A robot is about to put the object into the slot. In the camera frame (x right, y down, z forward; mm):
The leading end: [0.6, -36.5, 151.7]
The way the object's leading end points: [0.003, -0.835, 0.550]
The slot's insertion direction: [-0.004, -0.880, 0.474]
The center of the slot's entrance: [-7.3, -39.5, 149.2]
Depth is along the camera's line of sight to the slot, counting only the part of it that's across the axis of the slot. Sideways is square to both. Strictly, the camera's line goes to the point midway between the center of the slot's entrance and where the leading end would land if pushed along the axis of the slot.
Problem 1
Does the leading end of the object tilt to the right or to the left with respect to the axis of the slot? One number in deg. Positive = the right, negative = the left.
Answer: 1
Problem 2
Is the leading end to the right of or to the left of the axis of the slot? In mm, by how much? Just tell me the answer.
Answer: 8 mm right
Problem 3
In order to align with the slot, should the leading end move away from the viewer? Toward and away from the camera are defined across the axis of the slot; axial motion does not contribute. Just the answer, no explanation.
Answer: No
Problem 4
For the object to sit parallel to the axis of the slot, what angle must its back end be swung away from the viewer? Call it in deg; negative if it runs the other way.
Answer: 5
